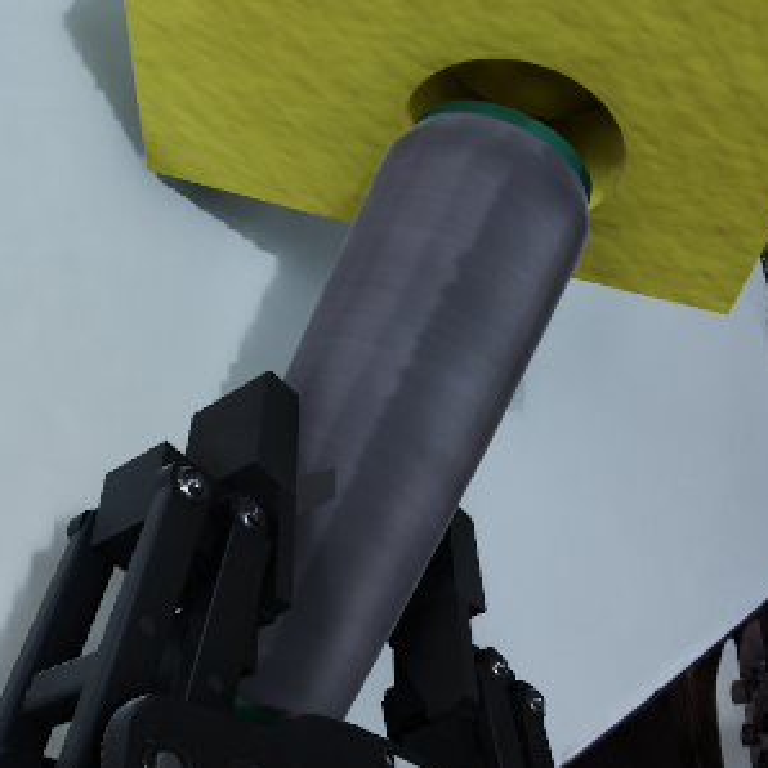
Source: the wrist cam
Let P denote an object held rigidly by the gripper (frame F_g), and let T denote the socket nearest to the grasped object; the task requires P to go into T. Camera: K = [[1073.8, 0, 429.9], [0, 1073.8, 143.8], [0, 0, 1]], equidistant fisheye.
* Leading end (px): (500, 167)
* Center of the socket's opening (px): (512, 145)
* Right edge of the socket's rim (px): (622, 175)
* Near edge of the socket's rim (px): (534, 63)
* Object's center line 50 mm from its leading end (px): (388, 405)
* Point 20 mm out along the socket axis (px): (491, 227)
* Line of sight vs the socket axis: 46.2°
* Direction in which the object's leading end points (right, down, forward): [0.38, -0.73, 0.56]
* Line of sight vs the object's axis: 55.3°
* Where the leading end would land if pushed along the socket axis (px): (506, 143)
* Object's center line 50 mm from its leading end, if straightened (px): (435, 402)
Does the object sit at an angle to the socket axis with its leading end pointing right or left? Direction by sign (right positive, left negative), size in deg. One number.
8.0
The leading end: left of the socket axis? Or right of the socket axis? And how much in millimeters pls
Left, 1 mm
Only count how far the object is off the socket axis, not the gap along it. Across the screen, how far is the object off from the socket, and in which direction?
1 mm to the left
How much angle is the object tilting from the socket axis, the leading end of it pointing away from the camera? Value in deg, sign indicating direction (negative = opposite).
-7.5
